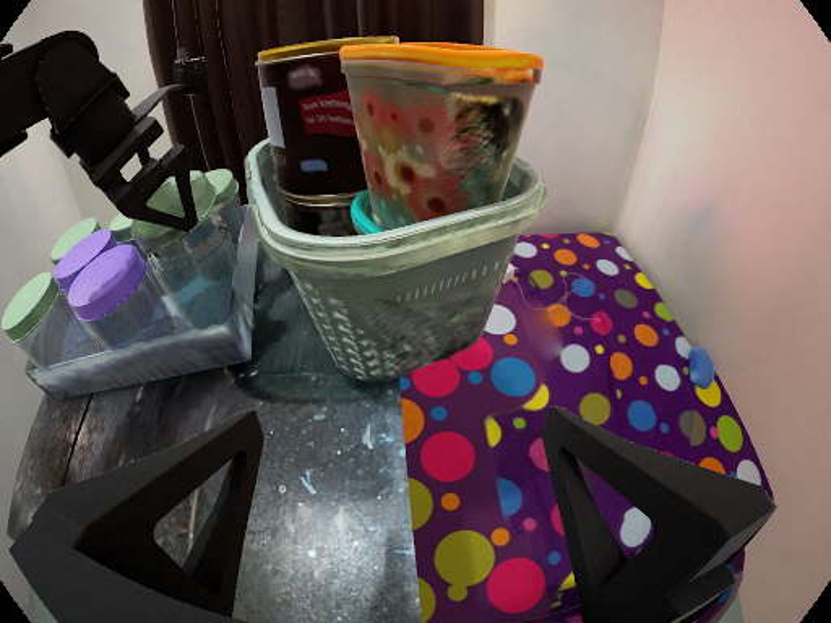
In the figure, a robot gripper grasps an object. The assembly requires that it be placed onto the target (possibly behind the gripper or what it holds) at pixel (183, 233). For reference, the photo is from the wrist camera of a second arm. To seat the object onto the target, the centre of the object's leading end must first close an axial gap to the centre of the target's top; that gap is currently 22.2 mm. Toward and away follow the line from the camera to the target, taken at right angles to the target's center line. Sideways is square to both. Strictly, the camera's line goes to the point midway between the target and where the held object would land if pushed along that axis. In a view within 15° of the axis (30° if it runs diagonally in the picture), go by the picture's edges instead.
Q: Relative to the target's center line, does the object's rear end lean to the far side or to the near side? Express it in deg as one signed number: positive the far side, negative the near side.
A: -6
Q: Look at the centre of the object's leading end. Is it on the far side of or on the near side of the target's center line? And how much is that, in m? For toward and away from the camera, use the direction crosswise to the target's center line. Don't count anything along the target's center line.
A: Can't tell exactly from this view: probably between 0.0110 m to the near side and 0.0070 m to the far side. I'd look again from closer, or from another side.
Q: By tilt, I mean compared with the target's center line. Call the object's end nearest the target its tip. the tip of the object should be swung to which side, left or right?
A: left
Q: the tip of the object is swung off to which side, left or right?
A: right
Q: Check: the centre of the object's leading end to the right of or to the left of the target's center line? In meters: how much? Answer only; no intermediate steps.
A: 0.0002 m left
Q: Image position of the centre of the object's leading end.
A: (175, 215)
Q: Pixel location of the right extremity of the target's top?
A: (220, 215)
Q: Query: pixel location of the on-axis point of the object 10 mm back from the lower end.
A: (170, 208)
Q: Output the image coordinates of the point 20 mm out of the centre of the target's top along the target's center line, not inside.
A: (176, 217)
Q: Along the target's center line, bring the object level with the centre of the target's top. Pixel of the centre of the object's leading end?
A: (183, 233)
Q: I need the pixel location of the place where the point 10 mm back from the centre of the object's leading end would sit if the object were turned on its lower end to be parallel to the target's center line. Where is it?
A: (172, 206)
